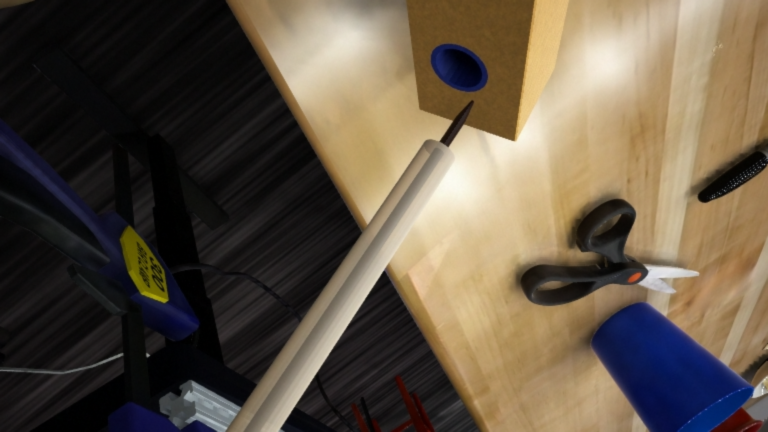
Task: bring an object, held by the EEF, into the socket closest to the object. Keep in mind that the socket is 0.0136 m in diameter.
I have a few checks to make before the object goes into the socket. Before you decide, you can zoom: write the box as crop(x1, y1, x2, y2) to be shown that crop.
crop(380, 0, 600, 220)
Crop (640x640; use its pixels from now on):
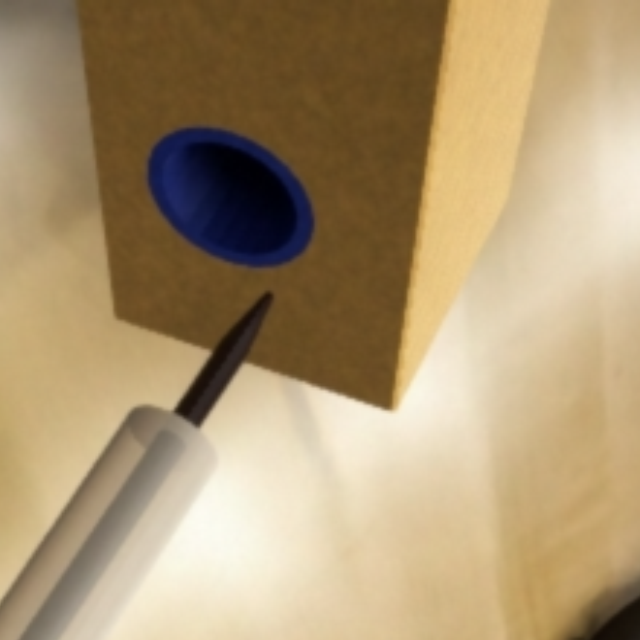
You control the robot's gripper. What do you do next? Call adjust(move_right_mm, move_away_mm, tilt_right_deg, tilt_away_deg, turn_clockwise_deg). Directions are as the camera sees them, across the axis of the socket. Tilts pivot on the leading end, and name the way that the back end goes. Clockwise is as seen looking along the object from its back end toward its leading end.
adjust(-7.3, 10.6, 3, -2, 0)
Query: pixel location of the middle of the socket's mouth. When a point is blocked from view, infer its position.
(228, 200)
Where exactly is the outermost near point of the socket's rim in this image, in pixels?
(253, 155)
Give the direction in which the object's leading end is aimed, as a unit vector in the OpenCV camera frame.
[0.53, -0.78, 0.31]
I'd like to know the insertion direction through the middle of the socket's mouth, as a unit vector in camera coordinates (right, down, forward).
[0.48, -0.80, 0.35]
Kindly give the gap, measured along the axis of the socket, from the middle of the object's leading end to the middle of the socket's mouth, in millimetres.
14.5 mm
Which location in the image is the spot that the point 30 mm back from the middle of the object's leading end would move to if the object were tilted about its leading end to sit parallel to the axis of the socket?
(100, 584)
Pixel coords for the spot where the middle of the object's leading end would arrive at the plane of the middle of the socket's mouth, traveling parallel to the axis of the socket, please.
(341, 172)
